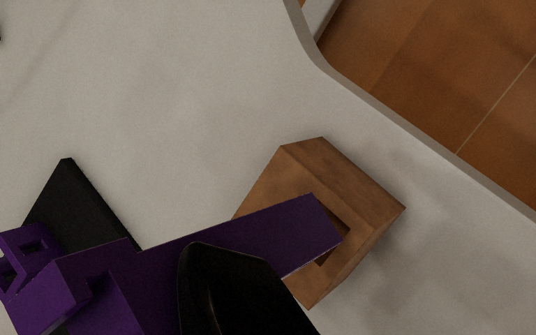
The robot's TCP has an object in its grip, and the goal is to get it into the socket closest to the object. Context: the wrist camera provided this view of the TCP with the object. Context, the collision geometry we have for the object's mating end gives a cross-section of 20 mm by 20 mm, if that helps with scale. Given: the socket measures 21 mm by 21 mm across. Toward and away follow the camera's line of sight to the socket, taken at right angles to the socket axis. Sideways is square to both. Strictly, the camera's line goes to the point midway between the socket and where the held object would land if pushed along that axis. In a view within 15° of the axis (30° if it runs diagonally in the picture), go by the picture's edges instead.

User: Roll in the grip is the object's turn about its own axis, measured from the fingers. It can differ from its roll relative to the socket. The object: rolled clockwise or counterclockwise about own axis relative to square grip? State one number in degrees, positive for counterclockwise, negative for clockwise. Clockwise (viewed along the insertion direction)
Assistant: -14
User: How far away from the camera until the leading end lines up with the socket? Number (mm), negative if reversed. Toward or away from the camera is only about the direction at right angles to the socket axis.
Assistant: 7.3
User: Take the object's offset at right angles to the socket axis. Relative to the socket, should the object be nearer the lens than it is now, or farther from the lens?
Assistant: Farther
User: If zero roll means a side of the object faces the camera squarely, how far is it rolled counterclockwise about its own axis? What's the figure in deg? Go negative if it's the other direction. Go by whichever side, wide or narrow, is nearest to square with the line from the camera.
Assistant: 8
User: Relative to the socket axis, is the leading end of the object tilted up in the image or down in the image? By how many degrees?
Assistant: 2° down
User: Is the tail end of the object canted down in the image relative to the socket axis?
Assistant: no
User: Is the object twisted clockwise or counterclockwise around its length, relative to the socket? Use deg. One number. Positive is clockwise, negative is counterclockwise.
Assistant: 16
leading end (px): (308, 229)
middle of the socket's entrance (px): (315, 229)
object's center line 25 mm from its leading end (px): (273, 246)
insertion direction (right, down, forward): [0.50, -0.14, 0.85]
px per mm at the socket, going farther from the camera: 2.3
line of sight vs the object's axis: 29°
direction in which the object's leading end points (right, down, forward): [0.51, -0.11, 0.85]
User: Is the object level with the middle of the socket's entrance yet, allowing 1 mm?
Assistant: no
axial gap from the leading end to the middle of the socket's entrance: 16.8 mm
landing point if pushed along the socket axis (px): (328, 218)
